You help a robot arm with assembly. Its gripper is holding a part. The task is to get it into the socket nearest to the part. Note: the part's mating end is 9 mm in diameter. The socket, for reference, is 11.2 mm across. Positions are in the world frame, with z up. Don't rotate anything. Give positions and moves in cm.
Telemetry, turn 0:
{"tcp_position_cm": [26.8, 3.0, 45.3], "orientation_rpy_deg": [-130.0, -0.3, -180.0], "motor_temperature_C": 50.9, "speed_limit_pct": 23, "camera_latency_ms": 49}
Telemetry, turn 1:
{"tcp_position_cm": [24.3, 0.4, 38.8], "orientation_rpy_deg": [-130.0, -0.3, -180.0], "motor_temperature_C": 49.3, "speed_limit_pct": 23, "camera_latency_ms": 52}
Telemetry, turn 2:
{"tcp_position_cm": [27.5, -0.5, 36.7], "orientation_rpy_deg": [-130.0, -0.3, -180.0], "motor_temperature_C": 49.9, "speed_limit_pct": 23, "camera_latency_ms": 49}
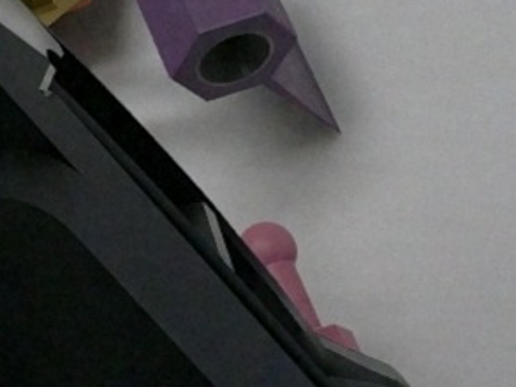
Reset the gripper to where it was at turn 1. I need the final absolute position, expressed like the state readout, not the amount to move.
[24.3, 0.4, 38.8]
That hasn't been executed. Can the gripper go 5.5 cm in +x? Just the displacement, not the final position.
[5.5, 0.0, 0.0]
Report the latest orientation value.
[-130.0, -0.3, -180.0]
